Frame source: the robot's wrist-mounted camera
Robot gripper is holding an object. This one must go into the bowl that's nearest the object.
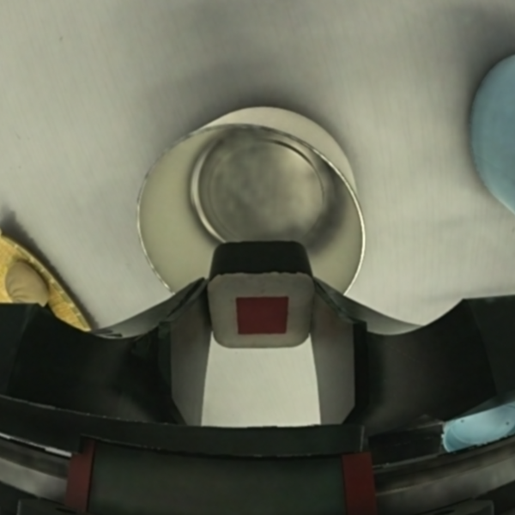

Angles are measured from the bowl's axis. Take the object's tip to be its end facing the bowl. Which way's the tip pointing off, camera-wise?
Away from the camera.
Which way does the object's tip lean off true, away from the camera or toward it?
Away
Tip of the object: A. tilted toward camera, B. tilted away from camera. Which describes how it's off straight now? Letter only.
B
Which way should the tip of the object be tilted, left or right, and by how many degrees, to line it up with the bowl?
Right, 11 degrees
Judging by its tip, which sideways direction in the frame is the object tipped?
Left
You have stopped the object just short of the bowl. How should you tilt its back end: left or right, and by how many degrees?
Left, 11°
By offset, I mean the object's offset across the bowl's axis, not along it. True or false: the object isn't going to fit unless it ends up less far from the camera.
True
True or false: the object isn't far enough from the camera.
False
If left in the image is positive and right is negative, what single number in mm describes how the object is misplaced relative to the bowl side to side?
-13 mm
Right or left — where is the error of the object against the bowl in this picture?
Right
